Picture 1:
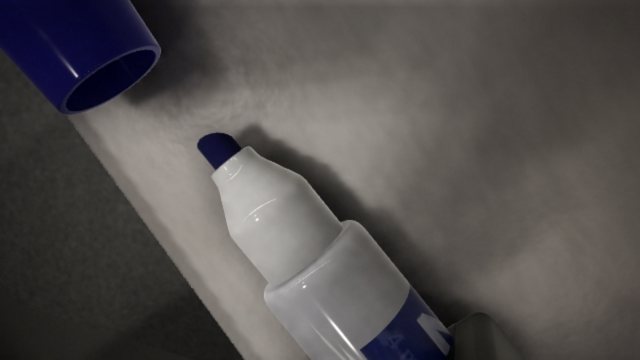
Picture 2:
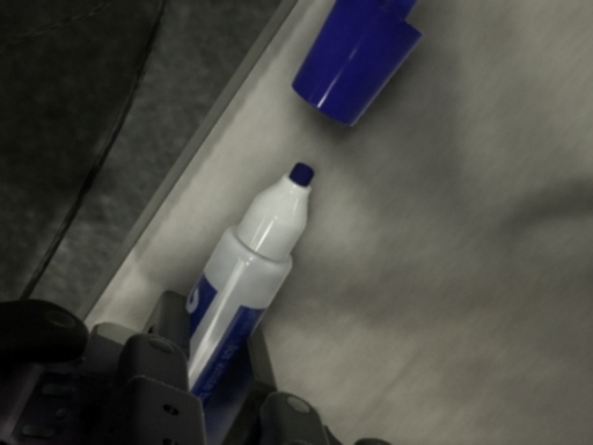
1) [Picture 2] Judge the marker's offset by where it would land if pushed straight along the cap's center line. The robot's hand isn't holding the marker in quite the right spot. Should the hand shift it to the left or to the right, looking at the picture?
It should shift it to the left.
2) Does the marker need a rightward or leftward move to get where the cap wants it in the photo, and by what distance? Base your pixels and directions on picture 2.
Leftward, 4 mm
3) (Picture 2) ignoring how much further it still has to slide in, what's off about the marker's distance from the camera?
it's too far
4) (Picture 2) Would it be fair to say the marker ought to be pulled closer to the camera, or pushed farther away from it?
pulled
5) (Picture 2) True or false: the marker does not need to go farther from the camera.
True
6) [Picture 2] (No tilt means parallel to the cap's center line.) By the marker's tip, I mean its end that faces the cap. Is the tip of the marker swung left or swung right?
It's swung left.
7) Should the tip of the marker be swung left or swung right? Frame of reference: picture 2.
It should be swung right.
